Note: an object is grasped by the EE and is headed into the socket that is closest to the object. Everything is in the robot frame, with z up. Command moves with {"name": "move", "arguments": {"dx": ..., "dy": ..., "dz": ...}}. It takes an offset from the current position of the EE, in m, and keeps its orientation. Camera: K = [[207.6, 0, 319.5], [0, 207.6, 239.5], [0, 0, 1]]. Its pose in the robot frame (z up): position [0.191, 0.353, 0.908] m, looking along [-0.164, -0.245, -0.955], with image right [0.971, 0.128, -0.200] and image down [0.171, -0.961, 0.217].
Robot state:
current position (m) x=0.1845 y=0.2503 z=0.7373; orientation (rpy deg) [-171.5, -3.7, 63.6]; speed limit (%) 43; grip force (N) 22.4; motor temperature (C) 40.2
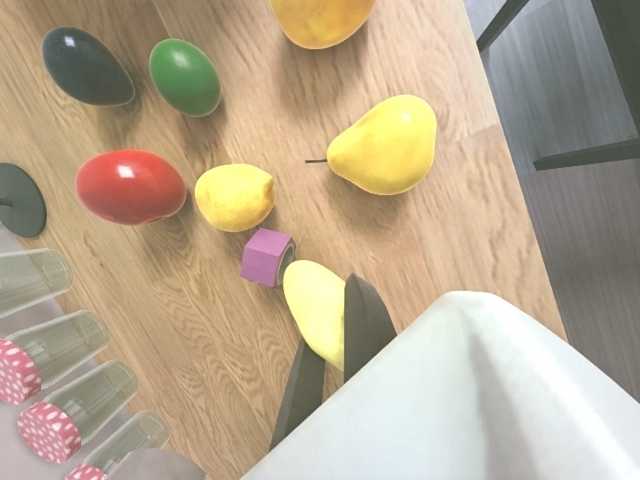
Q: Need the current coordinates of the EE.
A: x=0.1845 y=0.2503 z=0.7373
